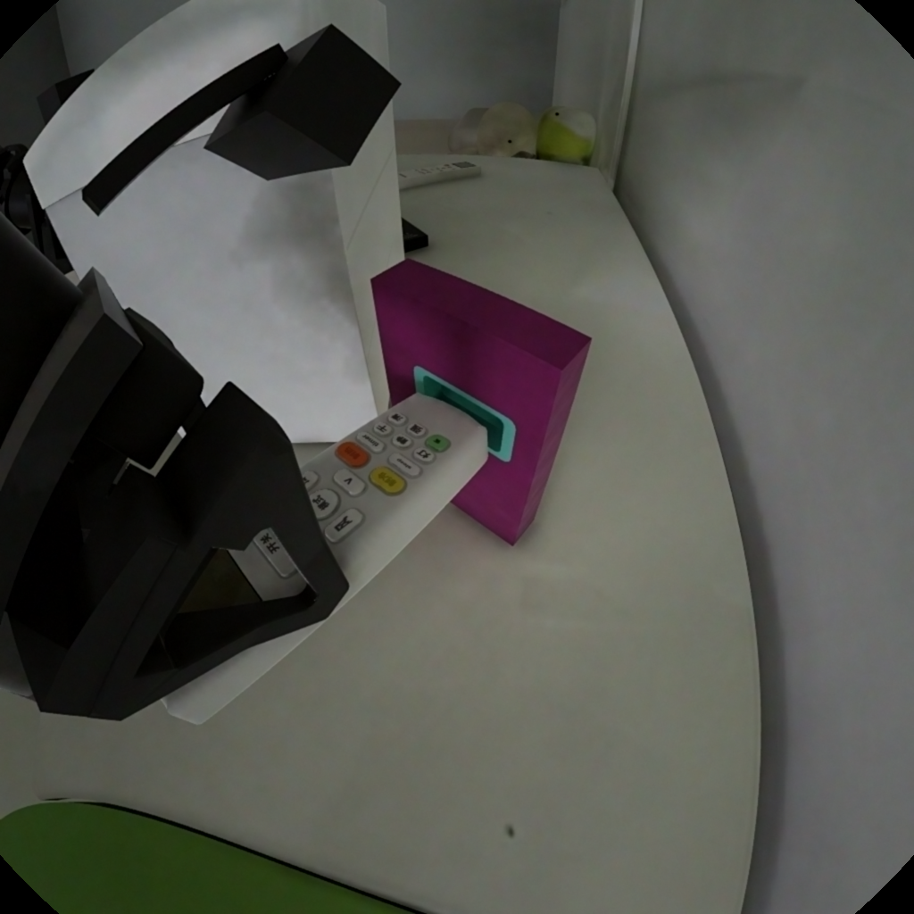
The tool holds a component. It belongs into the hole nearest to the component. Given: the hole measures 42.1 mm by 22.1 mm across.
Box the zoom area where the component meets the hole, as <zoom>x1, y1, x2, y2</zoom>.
<zoom>160, 260, 580, 680</zoom>
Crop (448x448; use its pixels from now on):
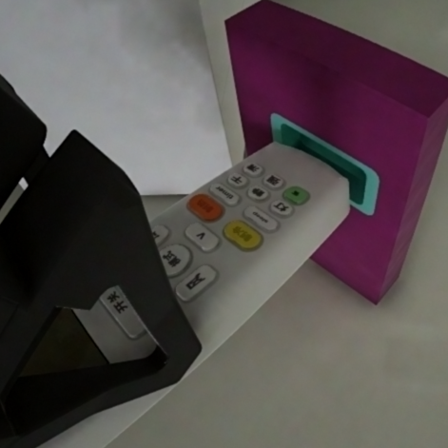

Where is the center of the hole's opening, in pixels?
[321, 164]

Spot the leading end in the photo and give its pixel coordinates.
[315, 172]

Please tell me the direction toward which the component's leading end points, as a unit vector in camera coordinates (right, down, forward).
[0.67, -0.57, 0.48]

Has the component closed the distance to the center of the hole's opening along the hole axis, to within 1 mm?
No

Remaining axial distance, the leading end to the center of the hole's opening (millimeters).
5.0 mm

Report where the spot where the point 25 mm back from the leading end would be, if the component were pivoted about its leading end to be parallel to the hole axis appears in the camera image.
[272, 214]

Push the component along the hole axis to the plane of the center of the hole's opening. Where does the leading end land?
[323, 165]

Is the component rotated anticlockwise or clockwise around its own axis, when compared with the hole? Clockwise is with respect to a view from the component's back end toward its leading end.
Anticlockwise

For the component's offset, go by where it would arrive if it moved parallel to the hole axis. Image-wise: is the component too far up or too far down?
Too far down

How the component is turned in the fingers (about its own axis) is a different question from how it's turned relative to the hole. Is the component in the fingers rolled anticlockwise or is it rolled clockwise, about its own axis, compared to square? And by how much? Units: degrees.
1° clockwise

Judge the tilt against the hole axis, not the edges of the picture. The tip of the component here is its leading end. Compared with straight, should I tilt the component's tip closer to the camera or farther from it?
Closer to the camera.

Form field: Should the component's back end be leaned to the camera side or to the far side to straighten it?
The back end should be leaned 2° to the far side.

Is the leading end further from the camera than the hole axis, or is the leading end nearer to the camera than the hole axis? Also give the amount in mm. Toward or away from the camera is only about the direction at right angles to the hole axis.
0.6 mm nearer
